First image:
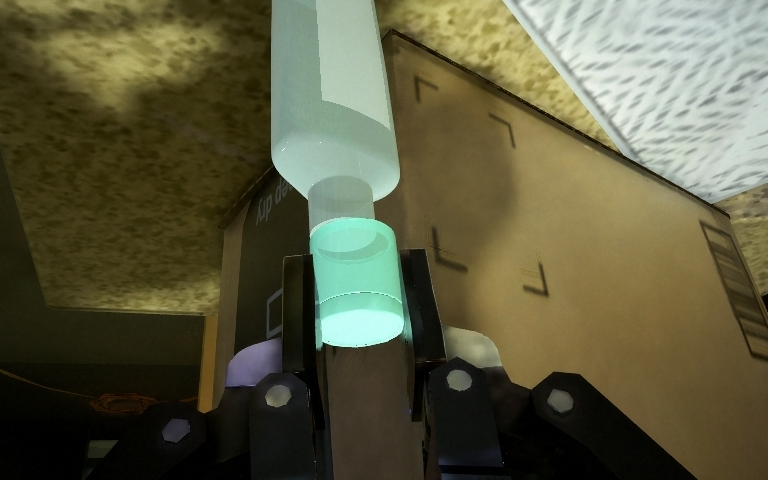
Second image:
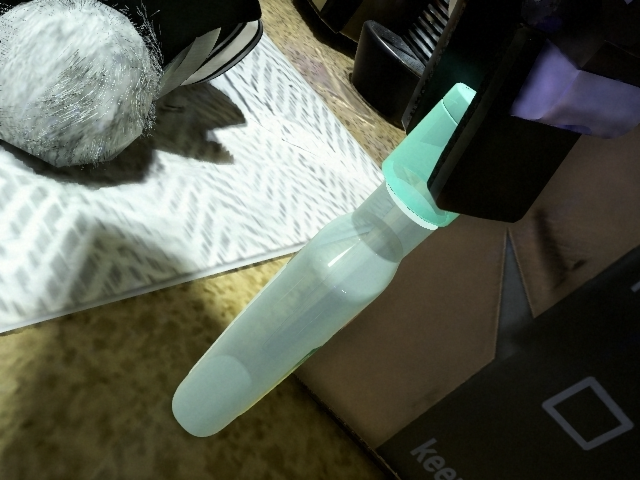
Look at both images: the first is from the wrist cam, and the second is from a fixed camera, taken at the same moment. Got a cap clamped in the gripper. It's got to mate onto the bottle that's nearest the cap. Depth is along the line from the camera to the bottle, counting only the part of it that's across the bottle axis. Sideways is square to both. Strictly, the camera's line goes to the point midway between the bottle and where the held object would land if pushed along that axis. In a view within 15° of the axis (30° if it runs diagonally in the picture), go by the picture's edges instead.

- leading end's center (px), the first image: [352, 240]
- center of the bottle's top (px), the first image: [343, 235]
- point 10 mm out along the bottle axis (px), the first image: [345, 268]
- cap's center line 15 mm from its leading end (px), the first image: [356, 291]
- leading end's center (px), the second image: [415, 193]
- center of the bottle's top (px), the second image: [412, 202]
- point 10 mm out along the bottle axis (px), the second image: [441, 174]
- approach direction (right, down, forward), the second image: [-0.59, 0.62, 0.51]
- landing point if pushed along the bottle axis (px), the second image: [411, 197]
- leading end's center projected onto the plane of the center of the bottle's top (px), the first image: [352, 235]

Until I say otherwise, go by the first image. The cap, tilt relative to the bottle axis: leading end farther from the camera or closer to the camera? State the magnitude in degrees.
0°

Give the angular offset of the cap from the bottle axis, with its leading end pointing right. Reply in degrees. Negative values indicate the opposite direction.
0

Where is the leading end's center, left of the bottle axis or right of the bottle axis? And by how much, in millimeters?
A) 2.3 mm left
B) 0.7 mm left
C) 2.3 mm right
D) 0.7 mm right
C

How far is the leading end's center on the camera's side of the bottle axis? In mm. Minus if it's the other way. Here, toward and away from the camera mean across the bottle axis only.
-0.4
